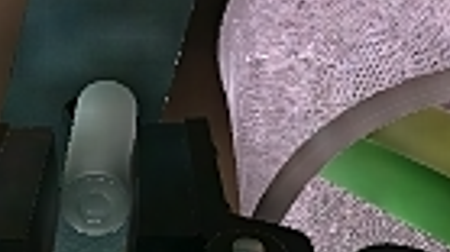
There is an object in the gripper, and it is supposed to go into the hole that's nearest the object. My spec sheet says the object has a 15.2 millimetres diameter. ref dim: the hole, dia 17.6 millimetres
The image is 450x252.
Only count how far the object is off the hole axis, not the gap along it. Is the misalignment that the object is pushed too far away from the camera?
No

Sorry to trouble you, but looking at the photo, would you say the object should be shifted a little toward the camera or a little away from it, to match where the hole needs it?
away

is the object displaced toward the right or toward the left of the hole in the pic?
toward the right

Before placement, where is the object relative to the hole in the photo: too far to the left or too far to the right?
It's too far to the right.
